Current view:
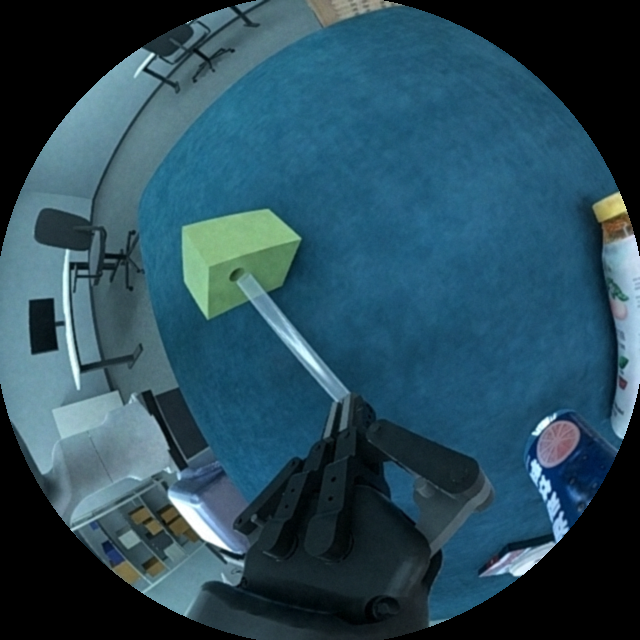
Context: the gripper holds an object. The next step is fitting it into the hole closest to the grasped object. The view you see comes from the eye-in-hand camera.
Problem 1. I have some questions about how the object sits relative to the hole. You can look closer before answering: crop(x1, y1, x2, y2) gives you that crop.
crop(220, 220, 320, 320)
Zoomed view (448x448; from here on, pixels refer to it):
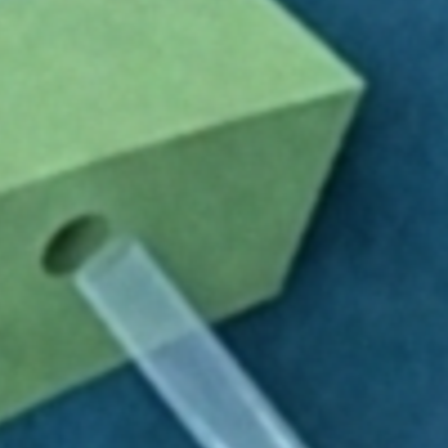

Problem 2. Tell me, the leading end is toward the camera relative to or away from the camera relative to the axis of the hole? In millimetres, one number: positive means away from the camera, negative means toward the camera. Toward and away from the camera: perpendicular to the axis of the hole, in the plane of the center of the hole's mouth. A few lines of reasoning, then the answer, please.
Leading end at [105, 259], hole at [76, 245]
Gap along the axis ≈ 3.1 mm
Pushed straight in, it lands at [94, 246]
Its miss has a component of 12.3 px away from the camera
Scale that way ≈ 3.69 px/mm
Offset = 12.3 / 3.69 = 3.3 mm
Final answer: 3.3

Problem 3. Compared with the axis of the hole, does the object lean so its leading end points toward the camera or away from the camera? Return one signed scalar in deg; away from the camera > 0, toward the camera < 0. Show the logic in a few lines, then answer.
If it were straight, the object would be seen about 58° from end-on
It's seen about 71° from end-on
Its tail end leans 71 - 58 = 13° away from the camera, so its leading end points toward the camera
Final answer: -13

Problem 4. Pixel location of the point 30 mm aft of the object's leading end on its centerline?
[229, 416]

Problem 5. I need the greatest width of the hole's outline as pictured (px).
82 px

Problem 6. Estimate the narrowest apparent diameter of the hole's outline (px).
45 px

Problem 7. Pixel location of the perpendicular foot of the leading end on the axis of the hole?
[87, 259]

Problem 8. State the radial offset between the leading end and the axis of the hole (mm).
3.9 mm
